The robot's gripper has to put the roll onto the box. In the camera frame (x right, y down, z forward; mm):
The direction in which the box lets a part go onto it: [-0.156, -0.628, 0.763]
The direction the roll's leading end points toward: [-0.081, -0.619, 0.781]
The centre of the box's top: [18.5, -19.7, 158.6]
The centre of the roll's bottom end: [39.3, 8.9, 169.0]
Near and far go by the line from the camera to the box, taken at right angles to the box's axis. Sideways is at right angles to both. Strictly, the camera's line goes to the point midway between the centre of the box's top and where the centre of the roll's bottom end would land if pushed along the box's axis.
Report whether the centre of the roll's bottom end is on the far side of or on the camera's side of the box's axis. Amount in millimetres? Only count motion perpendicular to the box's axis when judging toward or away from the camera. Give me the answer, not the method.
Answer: 34.0 mm to the far side
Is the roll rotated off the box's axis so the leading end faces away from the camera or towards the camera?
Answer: Away
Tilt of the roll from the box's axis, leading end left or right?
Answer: Right
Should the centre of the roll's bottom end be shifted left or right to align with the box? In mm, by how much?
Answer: 4.4 mm left
